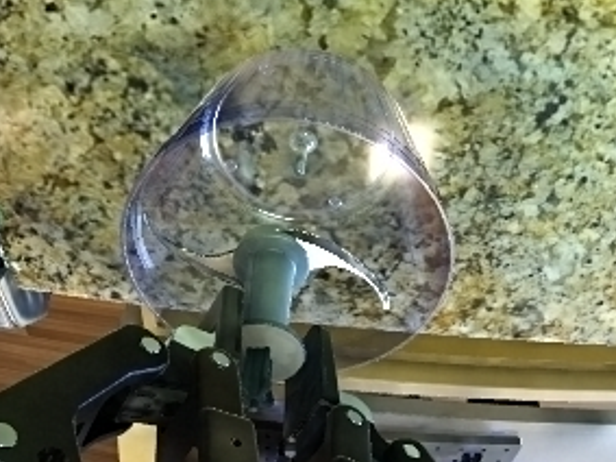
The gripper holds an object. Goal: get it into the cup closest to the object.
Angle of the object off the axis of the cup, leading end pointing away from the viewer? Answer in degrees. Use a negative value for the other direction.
6
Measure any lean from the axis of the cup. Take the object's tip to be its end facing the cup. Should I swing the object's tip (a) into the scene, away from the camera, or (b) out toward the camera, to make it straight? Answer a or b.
b
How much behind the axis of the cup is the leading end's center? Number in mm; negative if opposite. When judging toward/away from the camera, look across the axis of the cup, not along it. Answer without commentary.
-9.2
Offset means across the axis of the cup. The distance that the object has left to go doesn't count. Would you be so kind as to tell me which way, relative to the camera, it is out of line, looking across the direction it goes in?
Toward the camera
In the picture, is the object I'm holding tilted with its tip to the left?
Yes
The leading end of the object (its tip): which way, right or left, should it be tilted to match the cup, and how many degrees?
Right, 3°
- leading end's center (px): [272, 250]
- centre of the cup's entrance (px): [283, 267]
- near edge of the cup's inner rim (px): [309, 123]
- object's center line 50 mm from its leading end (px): [263, 340]
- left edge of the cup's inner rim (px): [124, 239]
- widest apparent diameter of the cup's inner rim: 326 px
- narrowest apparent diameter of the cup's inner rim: 245 px
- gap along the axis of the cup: 1.8 mm
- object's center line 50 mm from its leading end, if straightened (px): [254, 350]
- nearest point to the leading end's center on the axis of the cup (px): [283, 270]
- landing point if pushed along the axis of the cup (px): [273, 247]
